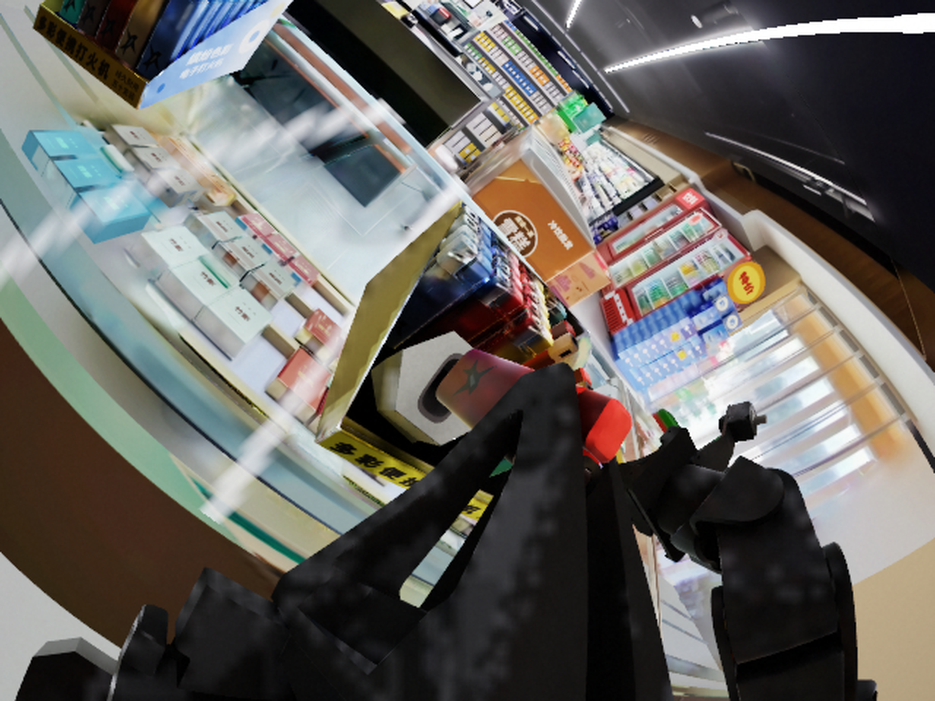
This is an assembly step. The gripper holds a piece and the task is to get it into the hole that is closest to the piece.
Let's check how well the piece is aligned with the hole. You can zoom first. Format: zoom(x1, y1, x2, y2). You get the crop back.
zoom(390, 310, 560, 480)
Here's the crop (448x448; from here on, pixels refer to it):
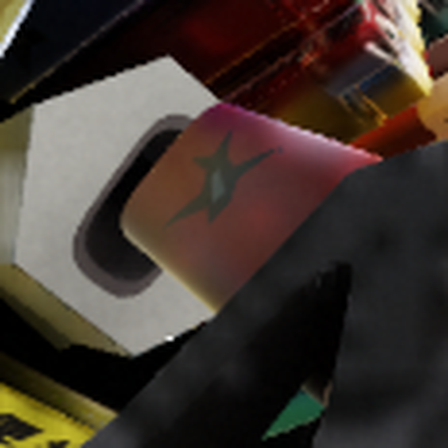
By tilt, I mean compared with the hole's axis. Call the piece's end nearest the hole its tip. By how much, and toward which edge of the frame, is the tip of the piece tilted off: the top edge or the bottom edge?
14.9° toward the top edge
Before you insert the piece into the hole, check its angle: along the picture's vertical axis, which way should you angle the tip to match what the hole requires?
Down
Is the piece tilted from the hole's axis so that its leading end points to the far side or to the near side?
far side
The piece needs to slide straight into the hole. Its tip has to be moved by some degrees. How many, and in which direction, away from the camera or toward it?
5.2 degrees, toward the camera.
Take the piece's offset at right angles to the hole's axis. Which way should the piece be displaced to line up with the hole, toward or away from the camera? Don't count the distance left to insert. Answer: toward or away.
away
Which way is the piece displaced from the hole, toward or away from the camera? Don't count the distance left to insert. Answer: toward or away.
toward
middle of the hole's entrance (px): (151,204)
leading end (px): (184,175)
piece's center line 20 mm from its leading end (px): (239,207)
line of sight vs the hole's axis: 20.8°
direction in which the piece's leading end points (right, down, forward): [-0.35, -0.14, 0.93]
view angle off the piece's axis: 22.5°
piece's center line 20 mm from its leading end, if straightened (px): (247,163)
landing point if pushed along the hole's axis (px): (132,185)
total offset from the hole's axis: 0.4 cm
